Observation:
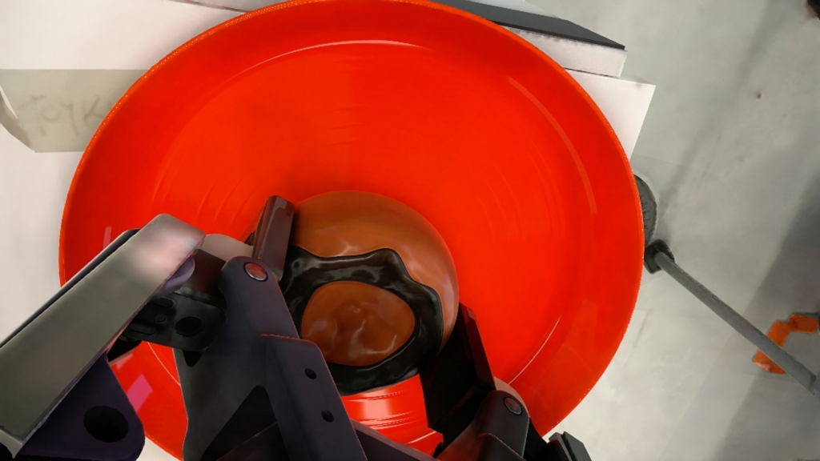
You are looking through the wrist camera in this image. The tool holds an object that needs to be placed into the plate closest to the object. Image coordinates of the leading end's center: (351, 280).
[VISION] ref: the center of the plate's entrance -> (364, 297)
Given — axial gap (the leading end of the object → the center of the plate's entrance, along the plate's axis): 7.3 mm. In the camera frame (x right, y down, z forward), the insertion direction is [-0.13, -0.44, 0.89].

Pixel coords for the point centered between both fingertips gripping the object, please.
(361, 267)

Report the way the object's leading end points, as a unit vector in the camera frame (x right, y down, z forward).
[-0.13, -0.44, 0.89]

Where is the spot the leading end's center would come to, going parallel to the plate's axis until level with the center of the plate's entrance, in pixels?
(350, 268)

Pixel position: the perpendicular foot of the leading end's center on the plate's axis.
(366, 310)

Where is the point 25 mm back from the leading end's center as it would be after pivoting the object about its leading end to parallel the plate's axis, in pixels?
(356, 328)

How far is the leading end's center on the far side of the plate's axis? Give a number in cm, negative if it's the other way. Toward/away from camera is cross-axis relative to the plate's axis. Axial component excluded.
-1.12

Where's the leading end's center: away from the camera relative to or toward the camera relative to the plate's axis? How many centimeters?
toward, 1.12 cm

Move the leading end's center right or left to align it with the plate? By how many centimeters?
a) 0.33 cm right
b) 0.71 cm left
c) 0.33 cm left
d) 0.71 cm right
a

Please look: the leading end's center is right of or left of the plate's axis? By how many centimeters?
left, 0.33 cm

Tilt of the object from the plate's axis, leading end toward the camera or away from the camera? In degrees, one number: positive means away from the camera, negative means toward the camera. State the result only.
0
